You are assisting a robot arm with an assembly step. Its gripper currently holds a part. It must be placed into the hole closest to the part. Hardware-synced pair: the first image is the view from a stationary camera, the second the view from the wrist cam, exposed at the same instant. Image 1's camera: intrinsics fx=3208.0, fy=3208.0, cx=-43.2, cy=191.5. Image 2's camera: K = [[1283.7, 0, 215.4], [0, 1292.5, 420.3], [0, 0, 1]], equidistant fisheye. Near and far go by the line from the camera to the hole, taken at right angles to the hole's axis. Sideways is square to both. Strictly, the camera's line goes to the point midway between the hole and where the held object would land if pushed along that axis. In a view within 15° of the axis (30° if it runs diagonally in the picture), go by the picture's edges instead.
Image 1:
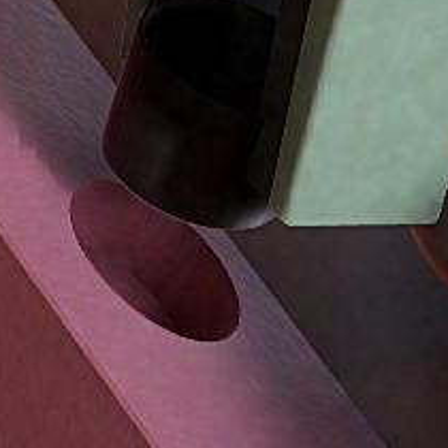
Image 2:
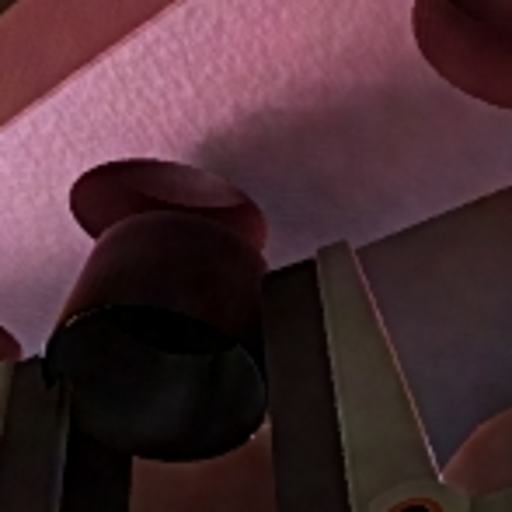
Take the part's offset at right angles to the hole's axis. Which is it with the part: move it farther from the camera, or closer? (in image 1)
Move it closer to the camera, 3.1 mm.
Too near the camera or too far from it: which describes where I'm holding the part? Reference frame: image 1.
Too far from it.
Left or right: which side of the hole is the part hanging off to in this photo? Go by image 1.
left
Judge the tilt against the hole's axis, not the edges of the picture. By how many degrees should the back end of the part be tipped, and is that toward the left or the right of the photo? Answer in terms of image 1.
16°, toward the right.
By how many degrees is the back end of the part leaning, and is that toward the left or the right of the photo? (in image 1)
16°, toward the left.
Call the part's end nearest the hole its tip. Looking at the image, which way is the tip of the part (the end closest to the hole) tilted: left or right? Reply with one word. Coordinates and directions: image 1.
right
